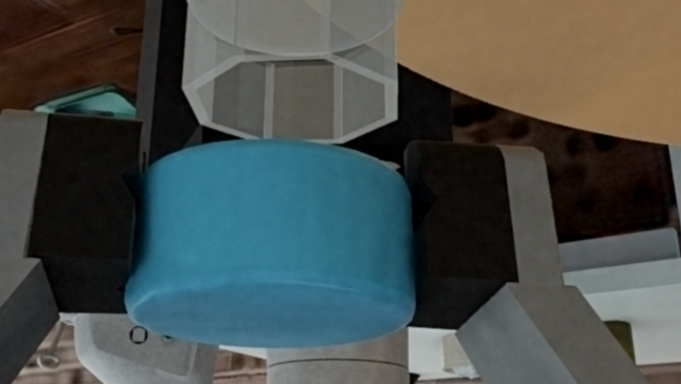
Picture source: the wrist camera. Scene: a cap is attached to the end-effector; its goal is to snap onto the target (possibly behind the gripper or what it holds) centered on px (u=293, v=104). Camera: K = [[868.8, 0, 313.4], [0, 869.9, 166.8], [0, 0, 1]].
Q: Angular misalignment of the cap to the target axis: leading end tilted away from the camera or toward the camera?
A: Away

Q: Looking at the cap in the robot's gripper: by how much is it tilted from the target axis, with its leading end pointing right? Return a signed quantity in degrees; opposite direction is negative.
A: 0

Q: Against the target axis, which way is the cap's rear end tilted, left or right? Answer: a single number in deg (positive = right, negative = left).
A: 0

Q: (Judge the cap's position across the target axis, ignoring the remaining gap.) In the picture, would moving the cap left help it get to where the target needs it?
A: No

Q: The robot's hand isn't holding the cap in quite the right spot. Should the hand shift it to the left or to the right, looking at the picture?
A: It should shift it to the right.

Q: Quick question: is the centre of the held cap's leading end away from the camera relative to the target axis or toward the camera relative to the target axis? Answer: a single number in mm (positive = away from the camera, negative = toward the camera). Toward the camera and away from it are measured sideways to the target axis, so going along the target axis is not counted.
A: 2.5

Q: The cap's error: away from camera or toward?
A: Away from the camera.
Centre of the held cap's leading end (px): (273, 191)
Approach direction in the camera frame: [0.01, -0.93, 0.36]
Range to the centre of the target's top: 10.0 cm
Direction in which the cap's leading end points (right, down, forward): [0.00, -0.92, 0.39]
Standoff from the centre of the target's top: 9.9 mm
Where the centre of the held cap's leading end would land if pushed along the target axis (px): (276, 112)
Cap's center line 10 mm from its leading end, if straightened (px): (271, 277)
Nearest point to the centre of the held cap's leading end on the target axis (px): (292, 184)
